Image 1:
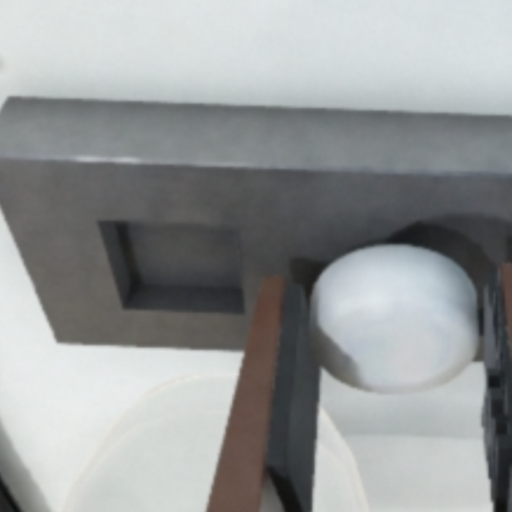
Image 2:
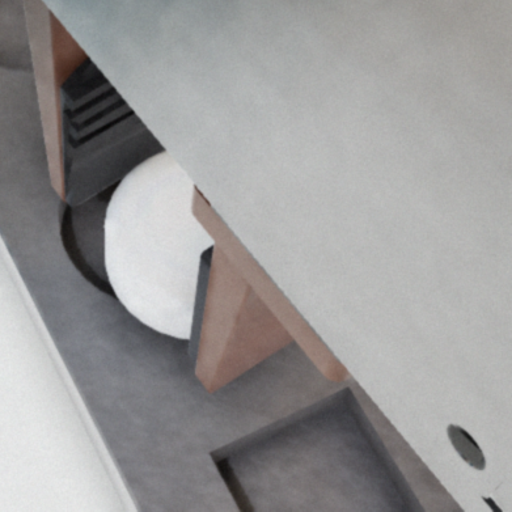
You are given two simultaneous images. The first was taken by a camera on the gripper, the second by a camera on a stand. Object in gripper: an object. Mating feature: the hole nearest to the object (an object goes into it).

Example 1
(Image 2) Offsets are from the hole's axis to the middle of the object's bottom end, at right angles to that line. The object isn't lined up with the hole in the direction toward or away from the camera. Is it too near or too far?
Too near
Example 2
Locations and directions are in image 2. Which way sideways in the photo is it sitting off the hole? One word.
right
